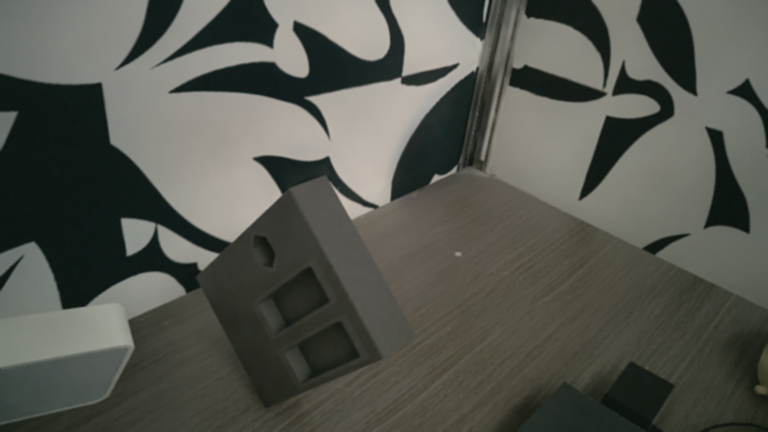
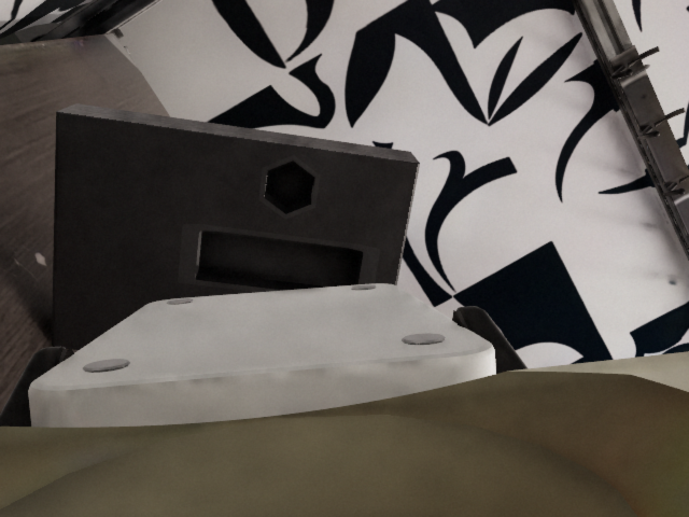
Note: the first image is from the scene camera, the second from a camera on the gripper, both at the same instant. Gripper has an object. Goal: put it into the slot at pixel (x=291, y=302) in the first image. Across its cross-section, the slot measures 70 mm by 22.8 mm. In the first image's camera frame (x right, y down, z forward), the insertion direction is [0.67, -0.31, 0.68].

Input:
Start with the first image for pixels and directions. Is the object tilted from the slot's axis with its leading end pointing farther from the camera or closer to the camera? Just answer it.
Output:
closer
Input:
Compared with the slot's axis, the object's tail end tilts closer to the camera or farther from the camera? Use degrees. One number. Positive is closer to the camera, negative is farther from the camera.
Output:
-2
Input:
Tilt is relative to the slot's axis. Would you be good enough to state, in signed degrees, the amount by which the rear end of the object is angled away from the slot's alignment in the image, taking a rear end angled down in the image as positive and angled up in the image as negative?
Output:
-16°
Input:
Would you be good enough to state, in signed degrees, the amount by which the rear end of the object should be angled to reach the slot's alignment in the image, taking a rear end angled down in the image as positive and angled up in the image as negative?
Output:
+16°
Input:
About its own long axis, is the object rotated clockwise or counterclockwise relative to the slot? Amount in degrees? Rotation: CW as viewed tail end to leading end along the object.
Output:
counterclockwise, 11 degrees
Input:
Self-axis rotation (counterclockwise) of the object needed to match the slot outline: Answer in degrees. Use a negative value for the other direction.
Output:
-11
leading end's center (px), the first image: x=116, y=353
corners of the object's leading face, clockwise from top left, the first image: x=125, y=303, x=136, y=345, x=108, y=398, x=99, y=360
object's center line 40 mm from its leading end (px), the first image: x=24, y=370
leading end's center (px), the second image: x=276, y=327
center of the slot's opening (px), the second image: x=279, y=264
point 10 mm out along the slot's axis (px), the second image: x=278, y=273
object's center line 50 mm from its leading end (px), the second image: x=275, y=365
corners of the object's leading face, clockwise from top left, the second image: x=162, y=299, x=380, y=282, x=385, y=355, x=169, y=373
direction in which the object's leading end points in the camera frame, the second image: [-0.09, -0.06, 0.99]
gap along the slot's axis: 100.0 mm
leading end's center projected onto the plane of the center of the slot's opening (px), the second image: x=284, y=227
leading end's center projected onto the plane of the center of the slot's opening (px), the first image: x=277, y=276
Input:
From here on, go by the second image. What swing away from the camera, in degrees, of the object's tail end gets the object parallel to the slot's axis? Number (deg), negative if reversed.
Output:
16
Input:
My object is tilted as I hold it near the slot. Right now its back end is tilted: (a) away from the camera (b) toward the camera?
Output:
b
